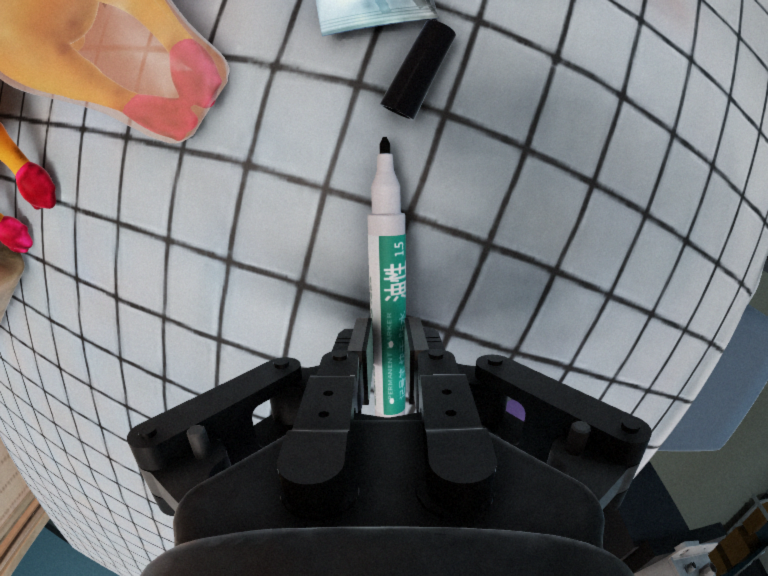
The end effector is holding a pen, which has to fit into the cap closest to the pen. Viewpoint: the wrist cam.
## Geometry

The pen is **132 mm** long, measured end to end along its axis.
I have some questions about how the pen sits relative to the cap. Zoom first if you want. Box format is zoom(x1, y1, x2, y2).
zoom(300, 90, 440, 230)
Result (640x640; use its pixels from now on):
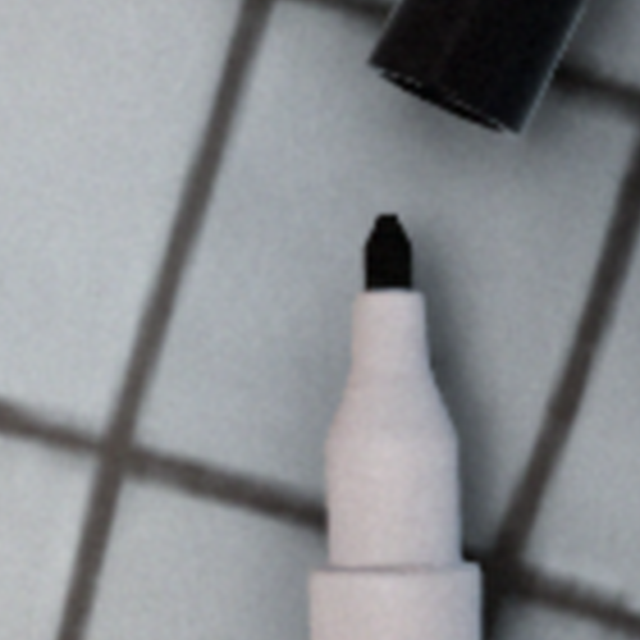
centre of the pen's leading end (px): (387, 214)
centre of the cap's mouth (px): (441, 102)
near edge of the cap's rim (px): (444, 96)
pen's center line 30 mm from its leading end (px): (394, 550)
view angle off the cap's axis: 85 deg
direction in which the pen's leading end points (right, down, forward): [-0.02, -0.96, -0.27]
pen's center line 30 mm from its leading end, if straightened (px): (242, 514)
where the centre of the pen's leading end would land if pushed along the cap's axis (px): (443, 102)
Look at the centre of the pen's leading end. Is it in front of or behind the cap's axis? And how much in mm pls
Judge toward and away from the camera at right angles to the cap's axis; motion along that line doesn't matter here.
Unclear from this view: somewhere between 14.0 mm in front and 5.0 mm behind. I'd look again from closer, or from another side.
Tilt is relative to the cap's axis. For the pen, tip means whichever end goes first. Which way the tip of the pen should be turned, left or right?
It should be turned to the right.
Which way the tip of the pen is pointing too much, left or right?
It points too much to the left.
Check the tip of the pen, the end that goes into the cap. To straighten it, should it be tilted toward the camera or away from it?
Toward the camera
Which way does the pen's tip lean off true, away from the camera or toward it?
Away
